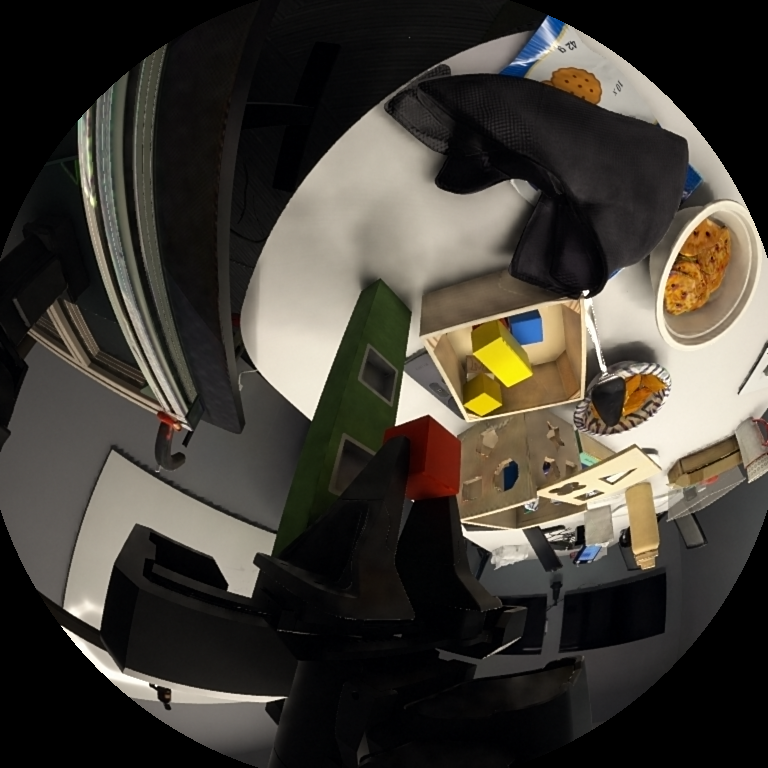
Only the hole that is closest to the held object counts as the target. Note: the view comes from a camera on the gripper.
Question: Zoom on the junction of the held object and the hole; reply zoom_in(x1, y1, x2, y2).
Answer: zoom_in(290, 380, 480, 570)
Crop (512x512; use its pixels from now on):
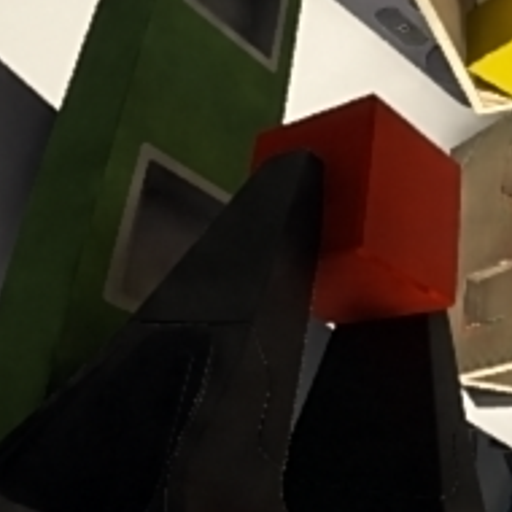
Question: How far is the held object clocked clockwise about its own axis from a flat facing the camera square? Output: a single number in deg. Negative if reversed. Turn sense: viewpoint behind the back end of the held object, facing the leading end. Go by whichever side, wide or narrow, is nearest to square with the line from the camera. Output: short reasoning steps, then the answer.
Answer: Across its leading end, its midline runs from (282, 303) to (304, 165)
Square to the camera, that would run from (310, 305) to (277, 157)
So it's rolled about 32° clockwise
So: 32
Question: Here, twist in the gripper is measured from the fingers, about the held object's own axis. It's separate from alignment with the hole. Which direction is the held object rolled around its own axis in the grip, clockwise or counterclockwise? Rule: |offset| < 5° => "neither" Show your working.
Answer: Across its leading end, its midline runs from (282, 303) to (304, 165)
Square in the fingers, that would run from (282, 303) to (303, 165)
So it's rolled about 1° clockwise
So: neither
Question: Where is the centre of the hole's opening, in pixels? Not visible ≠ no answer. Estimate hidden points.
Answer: (185, 249)
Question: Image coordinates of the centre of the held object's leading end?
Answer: (294, 231)
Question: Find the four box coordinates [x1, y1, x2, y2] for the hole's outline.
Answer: [115, 156, 243, 337]
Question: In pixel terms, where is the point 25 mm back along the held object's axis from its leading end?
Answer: (407, 204)
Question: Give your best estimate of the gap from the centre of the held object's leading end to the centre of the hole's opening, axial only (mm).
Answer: 27.3 mm
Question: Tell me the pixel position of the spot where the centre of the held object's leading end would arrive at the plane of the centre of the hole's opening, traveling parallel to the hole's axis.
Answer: (191, 249)
